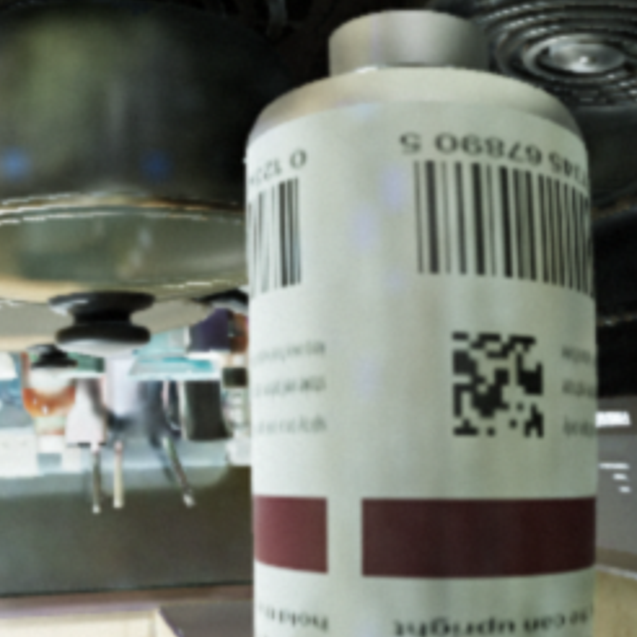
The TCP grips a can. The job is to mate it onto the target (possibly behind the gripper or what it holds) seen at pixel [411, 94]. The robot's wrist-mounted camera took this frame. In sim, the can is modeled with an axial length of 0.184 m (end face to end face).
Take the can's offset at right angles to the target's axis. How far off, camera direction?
4 mm too close to the camera.

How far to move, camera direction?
4 mm away from the camera.

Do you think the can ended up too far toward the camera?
Yes
